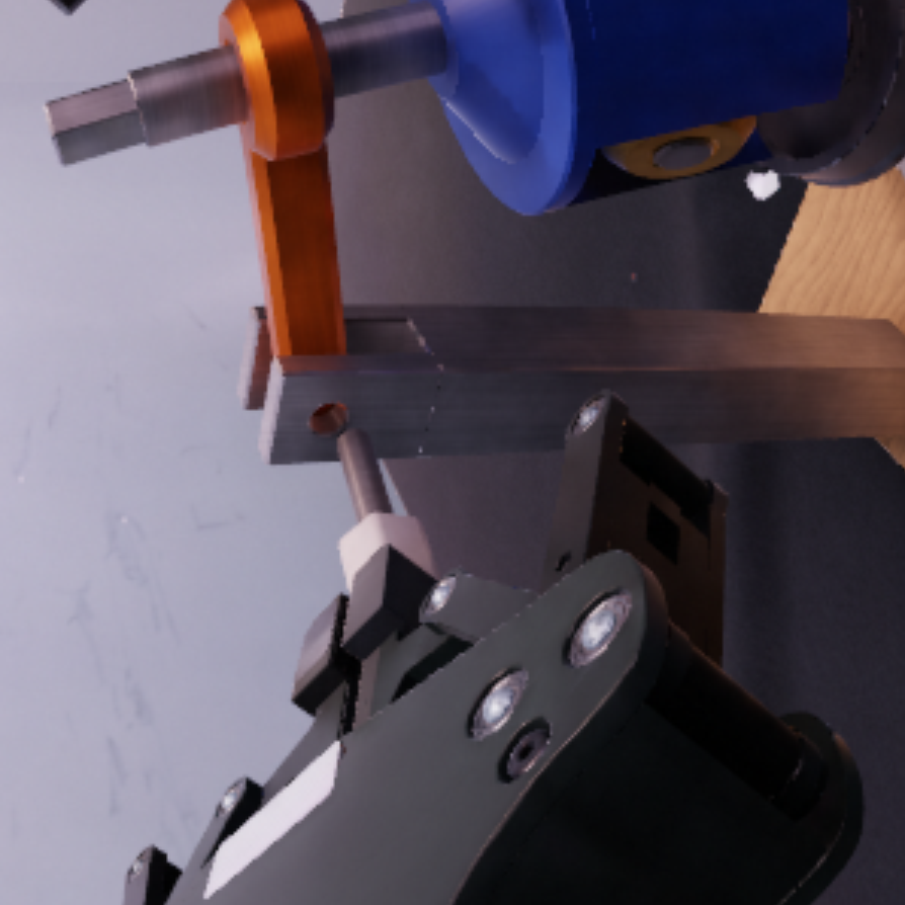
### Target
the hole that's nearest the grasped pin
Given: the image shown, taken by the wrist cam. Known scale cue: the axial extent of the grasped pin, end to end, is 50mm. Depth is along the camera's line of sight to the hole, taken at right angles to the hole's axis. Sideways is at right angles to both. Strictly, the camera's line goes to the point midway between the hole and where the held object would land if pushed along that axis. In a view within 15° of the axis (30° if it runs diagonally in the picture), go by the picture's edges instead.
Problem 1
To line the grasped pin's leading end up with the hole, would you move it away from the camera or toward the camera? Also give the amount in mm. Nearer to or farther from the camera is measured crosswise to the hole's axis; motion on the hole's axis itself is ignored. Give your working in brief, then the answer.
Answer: Leading end at [353, 440], hole at [328, 419]
Gap along the axis ≈ 4.2 mm
Pushed straight in, it lands at [345, 425]
Its miss has a component of 13.0 px away from the camera
Scale that way ≈ 4.24 px/mm
Offset = 13.0 / 4.24 = 3.1 mm
So: Toward, 3.1 mm

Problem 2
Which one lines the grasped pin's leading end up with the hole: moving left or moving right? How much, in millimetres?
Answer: Left, 2.3 mm

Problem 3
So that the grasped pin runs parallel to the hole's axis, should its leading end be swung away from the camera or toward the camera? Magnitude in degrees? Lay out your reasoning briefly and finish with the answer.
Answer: Leading end at [353, 440]
20 mm back along its center line: [373, 511]
If it were straight, that would be at [390, 518]
The difference has a component of 12.0 px toward the camera
At about 4.23 px/mm, that's 12.0 / 4.23 = 2.8 mm
Its tail end leans asin(2.8 / 20) = 8° that way, so its leading end points away from the camera
So: Toward, 8°

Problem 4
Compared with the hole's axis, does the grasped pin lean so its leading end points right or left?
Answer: Right

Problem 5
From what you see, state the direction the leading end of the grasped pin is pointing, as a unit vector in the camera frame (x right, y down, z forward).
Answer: [-0.09, -0.60, 0.79]

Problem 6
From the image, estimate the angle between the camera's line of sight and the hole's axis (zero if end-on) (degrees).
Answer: 42°

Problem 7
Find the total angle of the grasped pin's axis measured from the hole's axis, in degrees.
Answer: 10°
